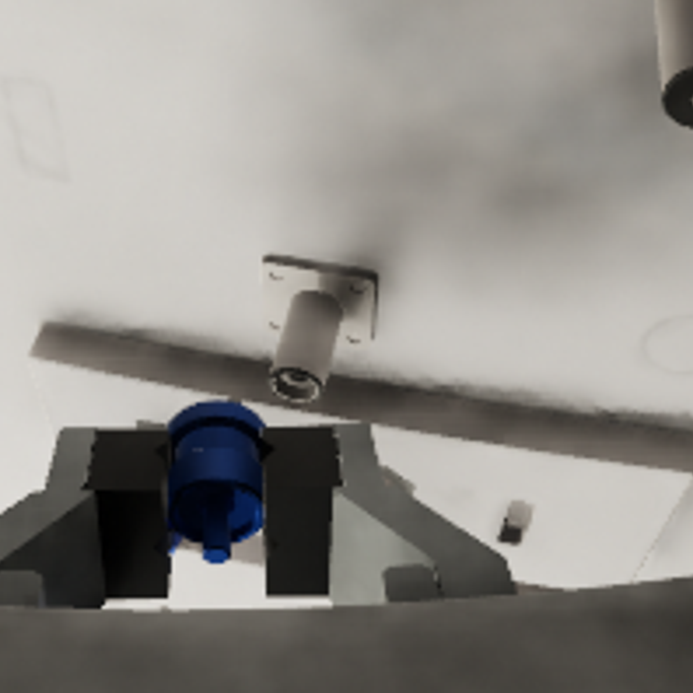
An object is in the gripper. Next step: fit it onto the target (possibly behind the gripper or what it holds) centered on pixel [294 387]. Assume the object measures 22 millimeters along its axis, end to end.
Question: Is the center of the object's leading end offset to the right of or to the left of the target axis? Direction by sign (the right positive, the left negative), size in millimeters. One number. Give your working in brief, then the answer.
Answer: Leading end at [216, 435], target at [294, 387]
Gap along the axis ≈ 10.6 mm
Pushed straight on, it lands at [236, 375]
Its miss has a component of 59.8 px to the left
Scale that way ≈ 6.89 px/mm
Offset = 59.8 / 6.89 = 8.7 mm
=> -8.7

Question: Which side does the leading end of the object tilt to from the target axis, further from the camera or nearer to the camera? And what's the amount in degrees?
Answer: Further, 17°
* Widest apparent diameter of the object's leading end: 104 px
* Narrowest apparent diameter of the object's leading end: 73 px
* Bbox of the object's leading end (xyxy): [164, 397, 268, 471]
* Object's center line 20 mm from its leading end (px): [216, 544]
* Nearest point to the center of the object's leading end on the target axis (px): [277, 449]
